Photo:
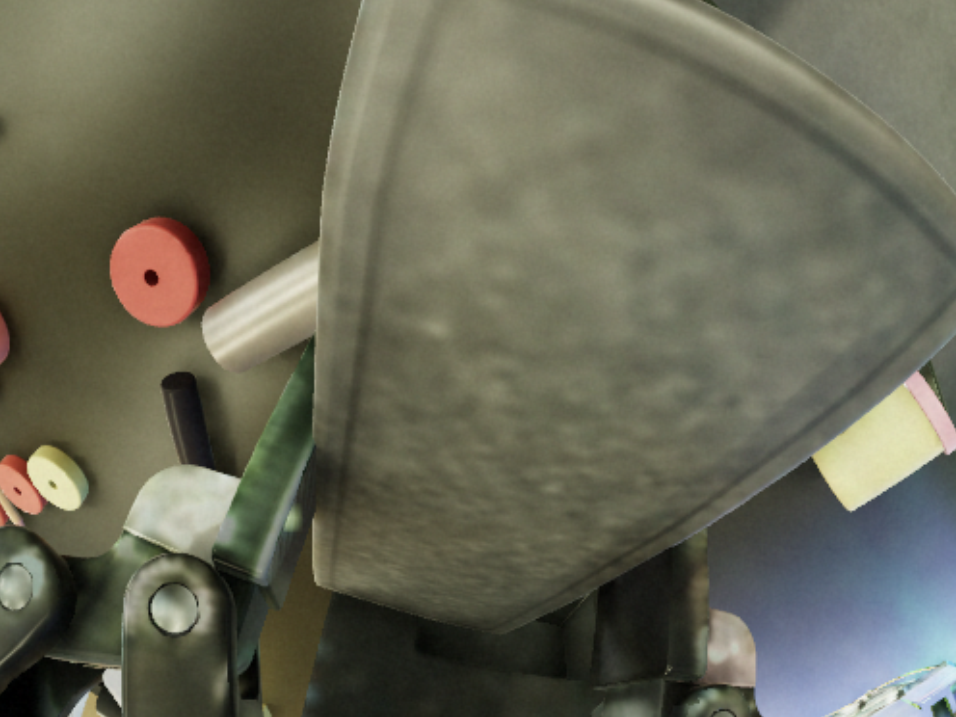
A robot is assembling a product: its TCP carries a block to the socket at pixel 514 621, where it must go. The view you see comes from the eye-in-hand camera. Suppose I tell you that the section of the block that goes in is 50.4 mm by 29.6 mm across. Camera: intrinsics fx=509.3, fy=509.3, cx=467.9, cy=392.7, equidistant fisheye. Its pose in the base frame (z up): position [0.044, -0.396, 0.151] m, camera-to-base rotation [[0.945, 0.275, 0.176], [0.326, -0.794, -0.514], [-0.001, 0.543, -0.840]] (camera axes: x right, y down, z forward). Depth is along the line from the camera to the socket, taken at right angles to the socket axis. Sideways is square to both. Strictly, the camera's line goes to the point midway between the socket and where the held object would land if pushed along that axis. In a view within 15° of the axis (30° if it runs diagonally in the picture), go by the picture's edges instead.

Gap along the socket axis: 5.4 mm
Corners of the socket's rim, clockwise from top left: (425, 555), (592, 591), (605, 683), (413, 653)
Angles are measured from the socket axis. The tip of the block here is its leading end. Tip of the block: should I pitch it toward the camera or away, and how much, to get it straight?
Toward, 19°
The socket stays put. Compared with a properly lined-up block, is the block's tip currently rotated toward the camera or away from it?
The tip is rotated 19° away from the camera.
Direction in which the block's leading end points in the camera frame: [-0.27, 0.57, 0.78]
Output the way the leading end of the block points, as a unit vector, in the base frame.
[0.04, -0.94, -0.35]
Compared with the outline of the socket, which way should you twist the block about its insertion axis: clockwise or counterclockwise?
Twist it counterclockwise.
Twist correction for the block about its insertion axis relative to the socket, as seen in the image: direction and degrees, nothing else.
counterclockwise 2°
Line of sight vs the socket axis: 39°
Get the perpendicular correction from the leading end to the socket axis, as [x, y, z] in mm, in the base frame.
[28.1, 0.0, 9.6]
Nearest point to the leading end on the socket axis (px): (522, 611)
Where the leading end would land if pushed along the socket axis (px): (415, 573)
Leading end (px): (420, 561)
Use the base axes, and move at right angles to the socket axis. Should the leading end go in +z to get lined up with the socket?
Yes
